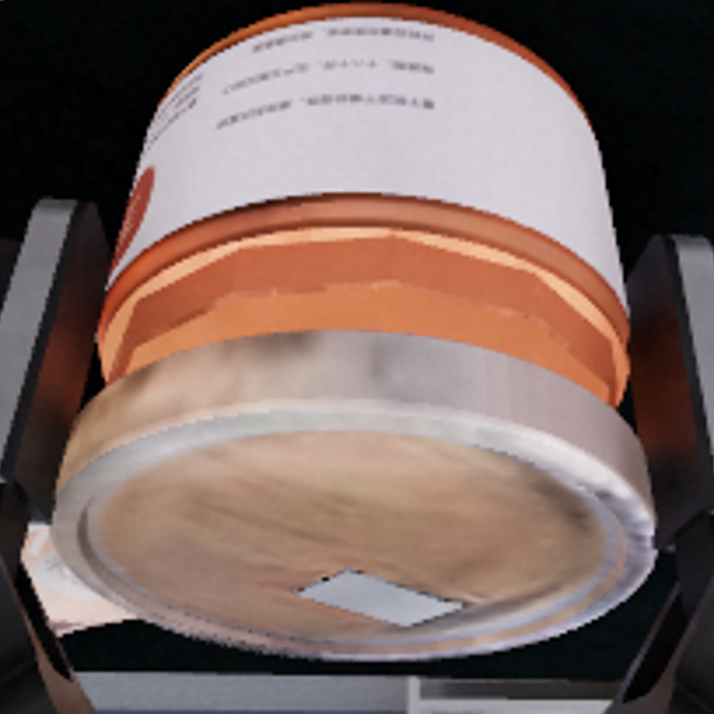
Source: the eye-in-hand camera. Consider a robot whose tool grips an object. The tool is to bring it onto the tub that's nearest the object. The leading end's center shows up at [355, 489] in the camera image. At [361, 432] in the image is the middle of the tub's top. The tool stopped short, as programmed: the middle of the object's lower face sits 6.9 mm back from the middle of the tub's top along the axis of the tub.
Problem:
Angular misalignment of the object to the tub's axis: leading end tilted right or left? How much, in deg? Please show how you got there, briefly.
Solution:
Leading end at [355, 489]
10 mm back along its center line: [352, 558]
If it were straight, that would be at [352, 558]
The difference has a component of 0.1 px left
At about 7.02 px/mm, that's 0.1 / 7.02 = 0.0 mm
Its back end leans asin(0.0 / 10) = 0° that way
Answer: 0°
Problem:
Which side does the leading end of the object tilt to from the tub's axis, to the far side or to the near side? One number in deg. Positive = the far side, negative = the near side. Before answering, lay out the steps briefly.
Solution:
If it were straight, the object would be seen about 66° from end-on
It's seen about 65° from end-on
Its back end leans 66 - 65 = 1° to the near side, so its leading end points to the far side
Answer: 1
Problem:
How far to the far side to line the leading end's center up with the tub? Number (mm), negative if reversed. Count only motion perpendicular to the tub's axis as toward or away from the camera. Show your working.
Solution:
Leading end at [355, 489], tub at [361, 432]
Gap along the axis ≈ 6.9 mm
Pushed straight on, it lands at [357, 446]
Its miss has a component of 13.8 px to the far side
Scale that way ≈ 3.13 px/mm
Offset = 13.8 / 3.13 = 4.4 mm
Answer: -4.4
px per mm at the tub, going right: 6.6
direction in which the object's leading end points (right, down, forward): [0.02, -0.69, 0.73]
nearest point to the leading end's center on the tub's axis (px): [359, 476]
